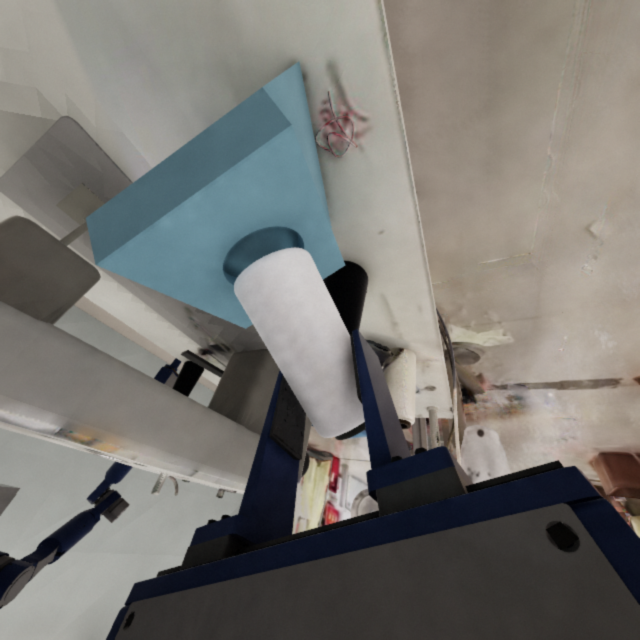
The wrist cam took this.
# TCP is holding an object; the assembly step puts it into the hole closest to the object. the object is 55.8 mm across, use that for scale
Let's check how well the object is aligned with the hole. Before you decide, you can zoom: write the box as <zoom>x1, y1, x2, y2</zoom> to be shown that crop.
<zoom>100, 130, 470, 500</zoom>
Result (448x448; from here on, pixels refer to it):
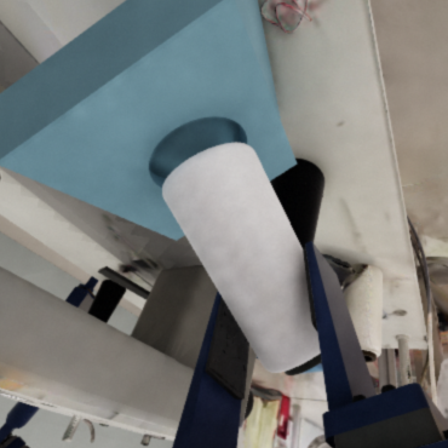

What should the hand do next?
Tilt the object's tail end 13 degrees closer to the camera, pivoting on its leading end. Then slide it straight in.
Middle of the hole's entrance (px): (201,158)
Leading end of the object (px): (207,169)
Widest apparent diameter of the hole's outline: 104 px
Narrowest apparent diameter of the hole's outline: 67 px
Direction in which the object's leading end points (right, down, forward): [-0.48, -0.87, 0.13]
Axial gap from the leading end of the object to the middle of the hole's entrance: 0.8 cm
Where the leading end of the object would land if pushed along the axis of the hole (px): (201,158)
